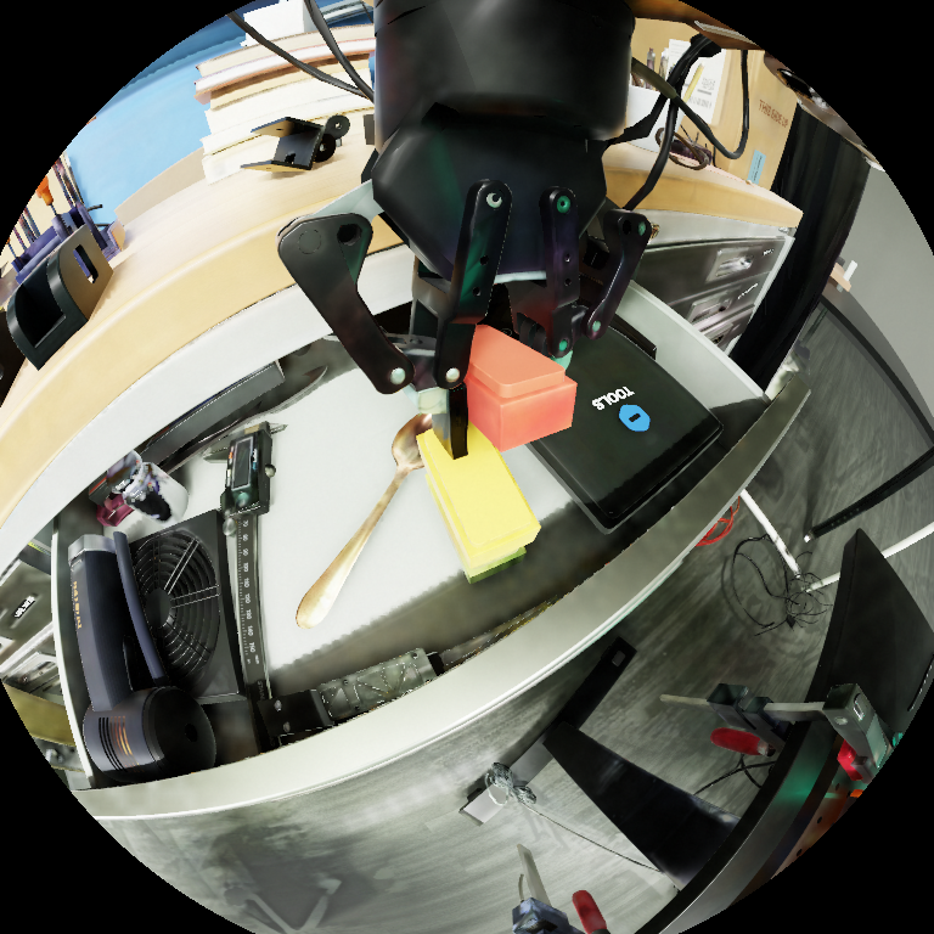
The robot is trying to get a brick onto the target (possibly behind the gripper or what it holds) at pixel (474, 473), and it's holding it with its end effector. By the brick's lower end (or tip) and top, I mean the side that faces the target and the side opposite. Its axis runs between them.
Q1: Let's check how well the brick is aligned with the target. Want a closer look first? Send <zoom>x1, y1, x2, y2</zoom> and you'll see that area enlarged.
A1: <zoom>370, 290, 670, 590</zoom>
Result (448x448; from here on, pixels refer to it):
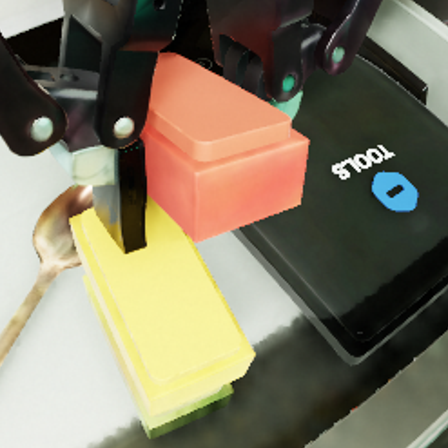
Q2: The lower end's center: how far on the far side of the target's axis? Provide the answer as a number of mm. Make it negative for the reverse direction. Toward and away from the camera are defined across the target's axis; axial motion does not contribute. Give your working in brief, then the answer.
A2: Lower end at (184, 165), target at (156, 274)
Gap along the axis ≈ 16.8 mm
Pushed straight on, it lands at (181, 200)
Its miss has a component of 74.8 px away from the camera
Scale that way ≈ 2.86 px/mm
Offset = 74.8 / 2.86 = 26.2 mm
Answer: +26.2
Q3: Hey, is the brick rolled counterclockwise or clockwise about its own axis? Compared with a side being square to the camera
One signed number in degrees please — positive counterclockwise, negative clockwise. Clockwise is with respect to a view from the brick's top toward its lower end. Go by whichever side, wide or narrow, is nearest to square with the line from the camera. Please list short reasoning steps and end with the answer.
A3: Across its lower end, its midline runs from (133, 181) to (231, 152)
Square to the camera, that would run from (128, 166) to (241, 165)
So it's rolled about 31° counterclockwise
Answer: +31
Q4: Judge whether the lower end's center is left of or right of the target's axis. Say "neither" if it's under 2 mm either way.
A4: Right
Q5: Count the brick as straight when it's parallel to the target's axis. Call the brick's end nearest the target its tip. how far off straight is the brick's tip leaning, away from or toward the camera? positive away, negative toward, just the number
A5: -19°
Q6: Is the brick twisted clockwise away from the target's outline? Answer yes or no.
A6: No
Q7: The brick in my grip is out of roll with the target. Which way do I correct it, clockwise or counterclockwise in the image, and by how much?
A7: Clockwise, by 4°.
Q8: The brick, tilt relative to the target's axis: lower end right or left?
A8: Right
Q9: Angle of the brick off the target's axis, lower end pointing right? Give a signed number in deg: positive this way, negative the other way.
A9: +4
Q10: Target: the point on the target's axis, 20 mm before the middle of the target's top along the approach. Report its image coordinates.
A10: (157, 235)
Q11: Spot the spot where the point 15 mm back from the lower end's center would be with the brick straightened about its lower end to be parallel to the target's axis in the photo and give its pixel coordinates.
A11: (187, 128)
